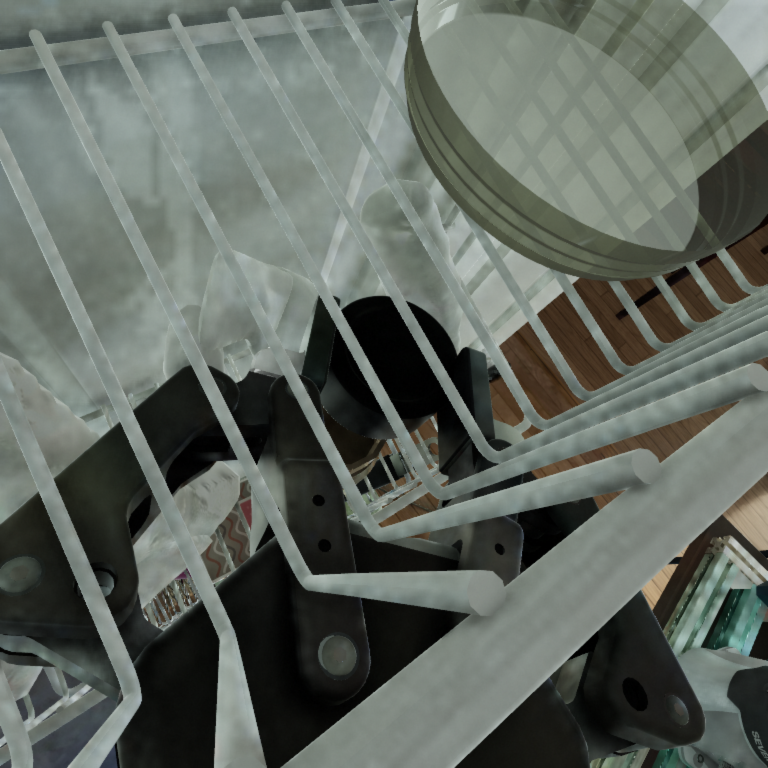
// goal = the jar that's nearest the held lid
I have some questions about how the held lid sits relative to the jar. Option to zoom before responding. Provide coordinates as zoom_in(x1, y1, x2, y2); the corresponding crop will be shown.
zoom_in(220, 270, 490, 540)
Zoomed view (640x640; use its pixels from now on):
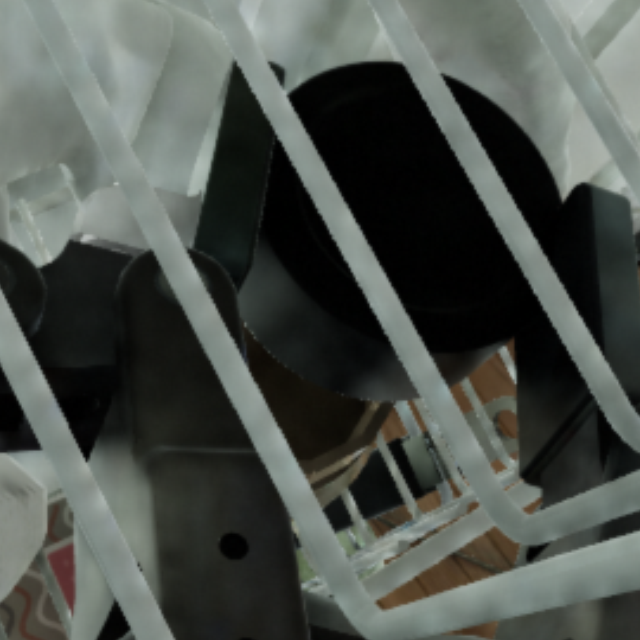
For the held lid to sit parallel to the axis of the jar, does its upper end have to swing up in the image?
no
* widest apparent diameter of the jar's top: 252 px
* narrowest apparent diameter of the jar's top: 235 px
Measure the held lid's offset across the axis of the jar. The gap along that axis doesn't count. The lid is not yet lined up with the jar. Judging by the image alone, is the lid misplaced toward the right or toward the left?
Toward the right
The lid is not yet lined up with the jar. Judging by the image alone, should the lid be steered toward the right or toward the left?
Toward the left
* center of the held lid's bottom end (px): (369, 258)
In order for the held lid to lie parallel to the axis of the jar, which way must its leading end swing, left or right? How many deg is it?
5° right
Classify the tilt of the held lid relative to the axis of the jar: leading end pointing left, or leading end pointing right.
left
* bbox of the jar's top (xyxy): [157, 233, 403, 473]
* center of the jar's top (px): (283, 348)
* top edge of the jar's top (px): (287, 231)
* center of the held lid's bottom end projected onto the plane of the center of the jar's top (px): (338, 301)
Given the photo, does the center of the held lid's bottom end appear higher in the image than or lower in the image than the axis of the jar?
higher
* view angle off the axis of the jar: 21°
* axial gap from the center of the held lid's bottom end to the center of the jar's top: 18.5 mm
